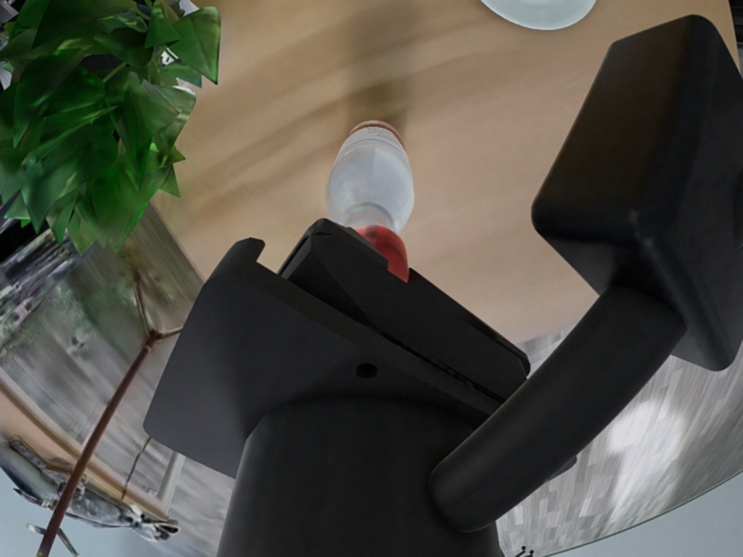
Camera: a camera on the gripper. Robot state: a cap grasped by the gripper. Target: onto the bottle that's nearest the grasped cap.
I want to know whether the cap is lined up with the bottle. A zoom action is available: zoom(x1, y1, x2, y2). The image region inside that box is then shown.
zoom(330, 160, 480, 310)
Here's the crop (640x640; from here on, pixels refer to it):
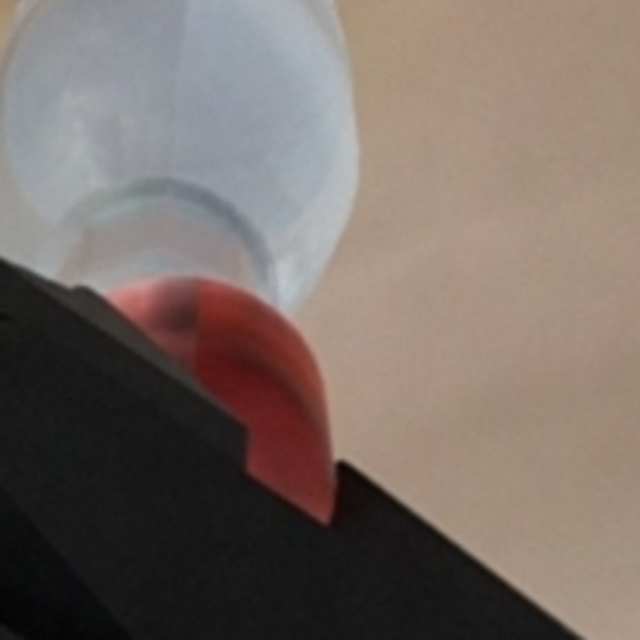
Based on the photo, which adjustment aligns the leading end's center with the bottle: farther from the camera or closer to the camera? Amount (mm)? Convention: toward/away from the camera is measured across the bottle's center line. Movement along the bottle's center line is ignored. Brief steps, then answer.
Leading end at (179, 416), bottle at (150, 347)
Gap along the axis ≈ 22.8 mm
Pushed straight on, it lands at (183, 321)
Its miss has a component of 27.4 px closer to the camera
Scale that way ≈ 7.45 px/mm
Offset = 27.4 / 7.45 = 3.7 mm
Answer: Farther, 3.7 mm
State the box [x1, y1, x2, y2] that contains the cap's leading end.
[32, 276, 327, 543]
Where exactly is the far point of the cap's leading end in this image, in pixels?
(171, 543)
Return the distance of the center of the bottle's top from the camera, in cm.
19.3 cm
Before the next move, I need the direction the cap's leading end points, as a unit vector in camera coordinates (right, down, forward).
[0.02, -0.54, 0.84]
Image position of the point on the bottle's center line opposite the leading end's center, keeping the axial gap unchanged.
(142, 443)
